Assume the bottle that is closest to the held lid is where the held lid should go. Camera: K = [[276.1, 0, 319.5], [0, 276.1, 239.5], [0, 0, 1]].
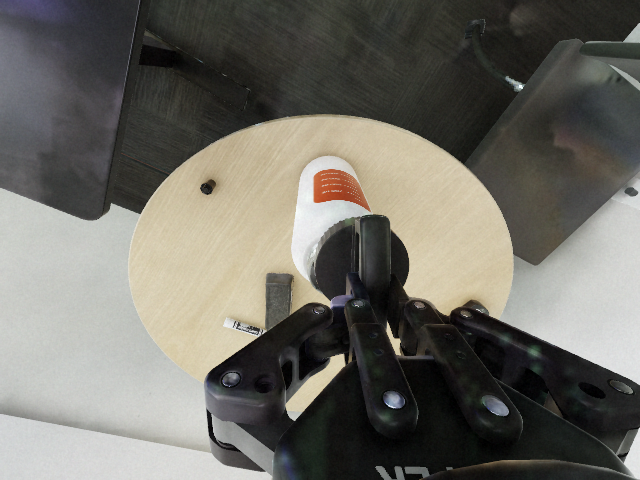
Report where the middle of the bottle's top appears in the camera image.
[340, 273]
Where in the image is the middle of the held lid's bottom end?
[357, 258]
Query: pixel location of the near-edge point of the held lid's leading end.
[349, 216]
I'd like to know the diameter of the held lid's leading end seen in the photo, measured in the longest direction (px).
88 px
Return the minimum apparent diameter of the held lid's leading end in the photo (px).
81 px
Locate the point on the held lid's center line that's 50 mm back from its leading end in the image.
[370, 288]
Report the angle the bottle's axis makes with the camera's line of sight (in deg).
38°
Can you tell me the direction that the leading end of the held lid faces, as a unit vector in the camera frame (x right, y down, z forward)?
[-0.02, -0.29, 0.96]
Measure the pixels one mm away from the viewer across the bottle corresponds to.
0.9
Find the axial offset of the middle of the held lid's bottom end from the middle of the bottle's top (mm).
12.8 mm
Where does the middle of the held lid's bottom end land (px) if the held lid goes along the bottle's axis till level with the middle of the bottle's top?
[355, 250]
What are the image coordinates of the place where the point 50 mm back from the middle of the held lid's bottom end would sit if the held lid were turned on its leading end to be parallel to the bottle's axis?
[368, 304]
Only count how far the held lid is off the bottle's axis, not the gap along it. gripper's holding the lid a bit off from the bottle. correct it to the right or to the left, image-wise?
to the left
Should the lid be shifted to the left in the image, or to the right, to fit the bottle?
It should be shifted to the left.
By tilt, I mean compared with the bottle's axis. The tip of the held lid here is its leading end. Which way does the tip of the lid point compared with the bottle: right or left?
Left
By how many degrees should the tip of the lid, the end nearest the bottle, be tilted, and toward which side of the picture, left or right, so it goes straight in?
3° to the right
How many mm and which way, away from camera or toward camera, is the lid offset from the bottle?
21.9 mm toward the camera.
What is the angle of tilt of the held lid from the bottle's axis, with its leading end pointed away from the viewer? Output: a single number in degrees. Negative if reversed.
13
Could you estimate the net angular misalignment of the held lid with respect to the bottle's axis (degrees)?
14°
